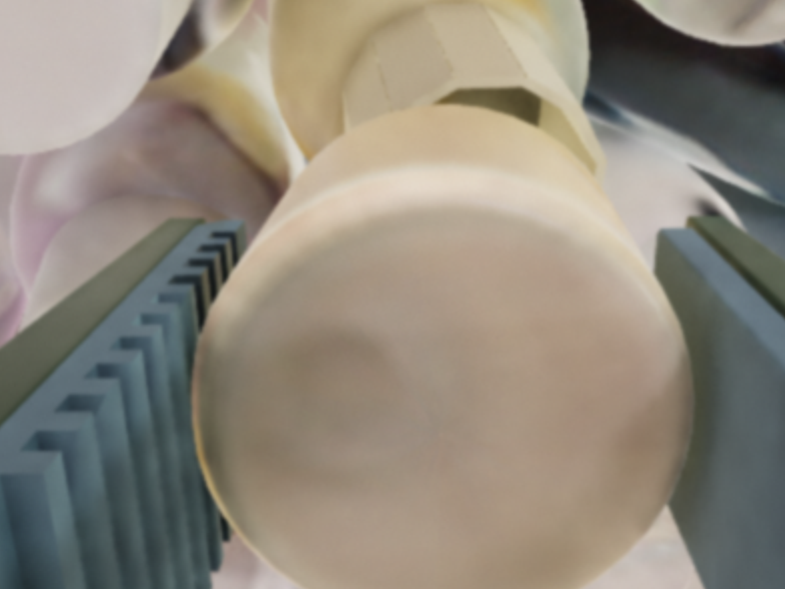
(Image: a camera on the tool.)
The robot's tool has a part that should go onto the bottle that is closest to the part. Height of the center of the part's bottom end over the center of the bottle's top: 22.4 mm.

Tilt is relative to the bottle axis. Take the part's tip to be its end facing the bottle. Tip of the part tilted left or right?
Right
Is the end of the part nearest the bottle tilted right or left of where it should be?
right
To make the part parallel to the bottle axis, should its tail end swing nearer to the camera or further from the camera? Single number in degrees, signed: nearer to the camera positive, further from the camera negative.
-17
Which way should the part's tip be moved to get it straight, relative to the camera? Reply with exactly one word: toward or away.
toward
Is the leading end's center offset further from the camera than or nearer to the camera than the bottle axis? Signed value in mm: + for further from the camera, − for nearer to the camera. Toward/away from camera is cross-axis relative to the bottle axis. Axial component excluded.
-4
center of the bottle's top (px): [483, 196]
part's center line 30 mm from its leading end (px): [448, 419]
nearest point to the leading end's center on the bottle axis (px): [522, 294]
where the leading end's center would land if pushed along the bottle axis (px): [418, 189]
